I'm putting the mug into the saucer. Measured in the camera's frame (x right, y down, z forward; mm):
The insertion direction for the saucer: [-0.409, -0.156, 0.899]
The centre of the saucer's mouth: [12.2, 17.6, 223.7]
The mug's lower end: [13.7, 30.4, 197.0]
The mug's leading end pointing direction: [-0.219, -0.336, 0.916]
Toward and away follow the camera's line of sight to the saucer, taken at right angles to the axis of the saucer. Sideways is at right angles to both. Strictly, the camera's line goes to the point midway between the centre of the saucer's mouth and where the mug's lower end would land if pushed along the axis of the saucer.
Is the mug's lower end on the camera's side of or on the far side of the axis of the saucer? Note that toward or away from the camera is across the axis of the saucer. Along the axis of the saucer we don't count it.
camera's side
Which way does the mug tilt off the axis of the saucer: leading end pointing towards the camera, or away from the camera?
away
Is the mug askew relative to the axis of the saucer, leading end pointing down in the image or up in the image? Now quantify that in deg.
14° up
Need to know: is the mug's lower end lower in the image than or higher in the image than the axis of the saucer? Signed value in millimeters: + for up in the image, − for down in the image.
-12.3
